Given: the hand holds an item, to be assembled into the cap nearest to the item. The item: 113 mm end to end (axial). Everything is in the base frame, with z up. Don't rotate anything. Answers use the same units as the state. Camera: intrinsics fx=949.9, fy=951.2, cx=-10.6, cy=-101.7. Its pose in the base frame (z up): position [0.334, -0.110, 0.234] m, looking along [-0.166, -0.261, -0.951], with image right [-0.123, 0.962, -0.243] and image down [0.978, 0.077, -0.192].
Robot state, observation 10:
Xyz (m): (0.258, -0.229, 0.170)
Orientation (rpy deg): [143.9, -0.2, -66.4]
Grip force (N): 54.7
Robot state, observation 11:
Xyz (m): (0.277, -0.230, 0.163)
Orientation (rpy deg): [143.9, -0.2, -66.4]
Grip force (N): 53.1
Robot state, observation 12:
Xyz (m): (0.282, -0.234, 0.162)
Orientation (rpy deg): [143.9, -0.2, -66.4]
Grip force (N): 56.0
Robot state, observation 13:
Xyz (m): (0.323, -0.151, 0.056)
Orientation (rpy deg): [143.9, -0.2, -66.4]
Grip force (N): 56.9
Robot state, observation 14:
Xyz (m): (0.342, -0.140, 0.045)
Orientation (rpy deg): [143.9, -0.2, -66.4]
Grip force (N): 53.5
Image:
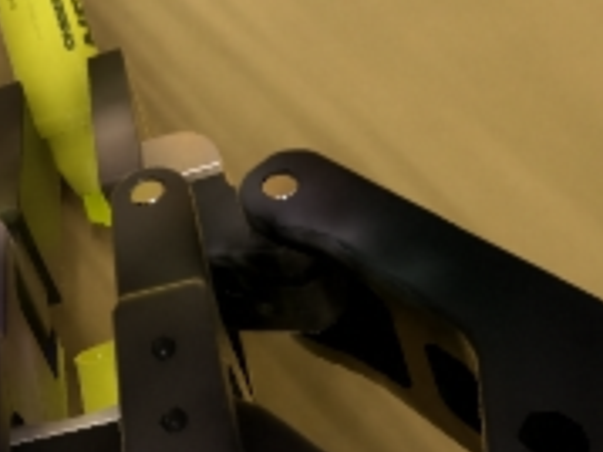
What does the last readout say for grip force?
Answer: 53.5 N
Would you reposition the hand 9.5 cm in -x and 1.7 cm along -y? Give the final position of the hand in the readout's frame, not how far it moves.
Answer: (0.247, -0.157, 0.045)
